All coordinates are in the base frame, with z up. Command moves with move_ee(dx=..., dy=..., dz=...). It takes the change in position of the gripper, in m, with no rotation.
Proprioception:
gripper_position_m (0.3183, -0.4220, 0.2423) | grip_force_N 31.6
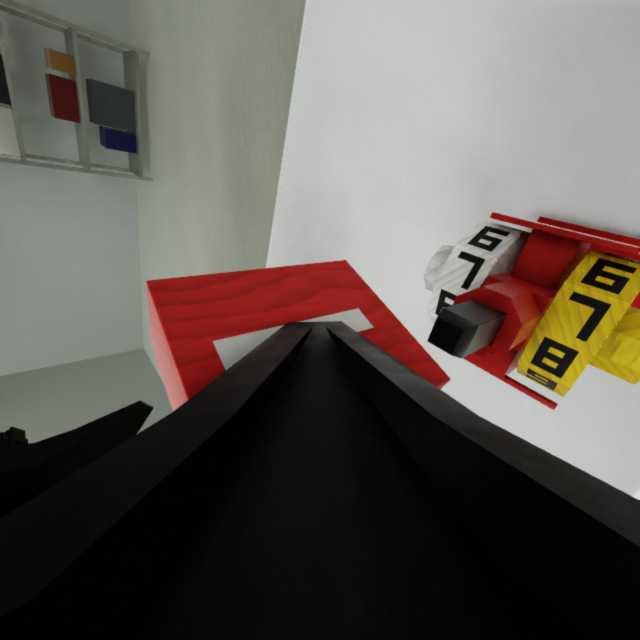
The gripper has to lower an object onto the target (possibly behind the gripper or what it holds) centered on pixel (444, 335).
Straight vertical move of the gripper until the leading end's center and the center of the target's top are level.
move_ee(dx=0.0000, dy=0.0000, dz=-0.0257)
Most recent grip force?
31.6 N
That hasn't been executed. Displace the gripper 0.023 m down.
move_ee(dx=0.0000, dy=0.0000, dz=-0.0230)
